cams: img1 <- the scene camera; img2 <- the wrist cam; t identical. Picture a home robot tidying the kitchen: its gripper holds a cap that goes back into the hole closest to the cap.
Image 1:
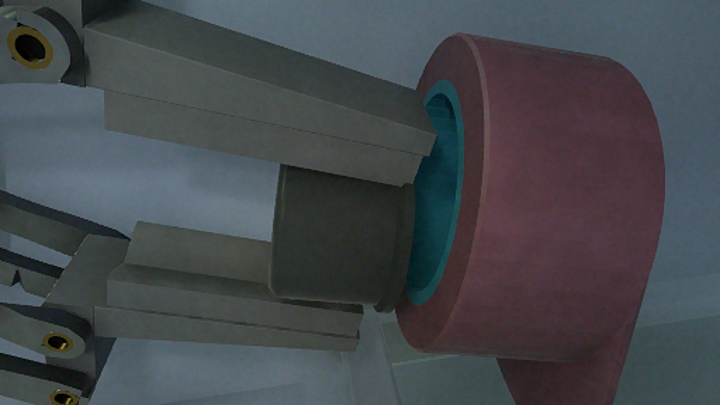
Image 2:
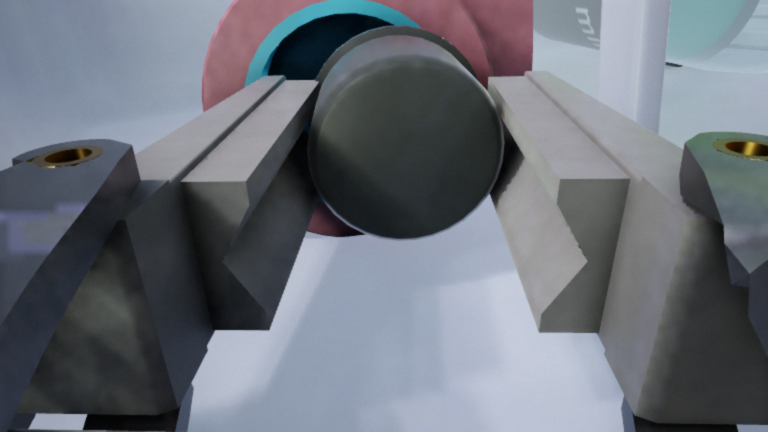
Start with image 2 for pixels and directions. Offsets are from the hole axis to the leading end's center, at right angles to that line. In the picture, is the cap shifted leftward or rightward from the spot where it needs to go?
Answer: It's shifted rightward.
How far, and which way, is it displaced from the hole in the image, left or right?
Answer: 10 mm right
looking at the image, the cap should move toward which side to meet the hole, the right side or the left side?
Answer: the left side
